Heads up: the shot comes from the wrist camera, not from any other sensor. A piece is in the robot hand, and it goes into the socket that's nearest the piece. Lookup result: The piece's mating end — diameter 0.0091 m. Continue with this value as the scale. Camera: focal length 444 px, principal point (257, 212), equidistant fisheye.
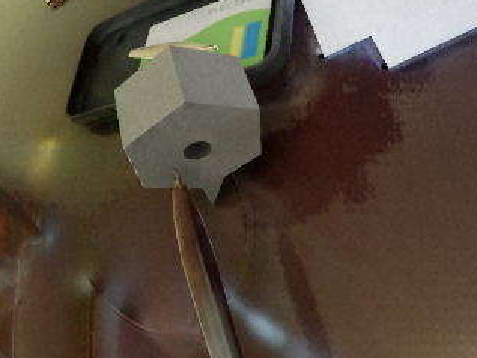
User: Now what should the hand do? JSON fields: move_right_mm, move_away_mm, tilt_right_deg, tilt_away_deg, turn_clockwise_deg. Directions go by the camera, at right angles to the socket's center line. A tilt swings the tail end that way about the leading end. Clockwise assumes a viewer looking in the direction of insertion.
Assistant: {"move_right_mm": 9.3, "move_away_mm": -3.8, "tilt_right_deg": 0, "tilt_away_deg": -1, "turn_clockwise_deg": 0}

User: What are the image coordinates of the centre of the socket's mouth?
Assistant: (197, 150)

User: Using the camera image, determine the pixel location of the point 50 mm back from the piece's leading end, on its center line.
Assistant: (211, 305)

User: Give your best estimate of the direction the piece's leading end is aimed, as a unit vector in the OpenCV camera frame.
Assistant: [-0.30, -0.86, 0.41]

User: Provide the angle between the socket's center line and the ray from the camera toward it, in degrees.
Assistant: 54.4°

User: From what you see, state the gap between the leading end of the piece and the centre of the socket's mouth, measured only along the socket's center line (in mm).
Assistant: 2.3 mm

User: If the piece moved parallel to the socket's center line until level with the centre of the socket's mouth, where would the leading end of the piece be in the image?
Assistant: (173, 164)

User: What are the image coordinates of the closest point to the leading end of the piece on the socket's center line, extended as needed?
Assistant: (199, 156)

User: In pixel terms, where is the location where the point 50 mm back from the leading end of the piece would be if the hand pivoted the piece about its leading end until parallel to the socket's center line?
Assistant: (210, 304)
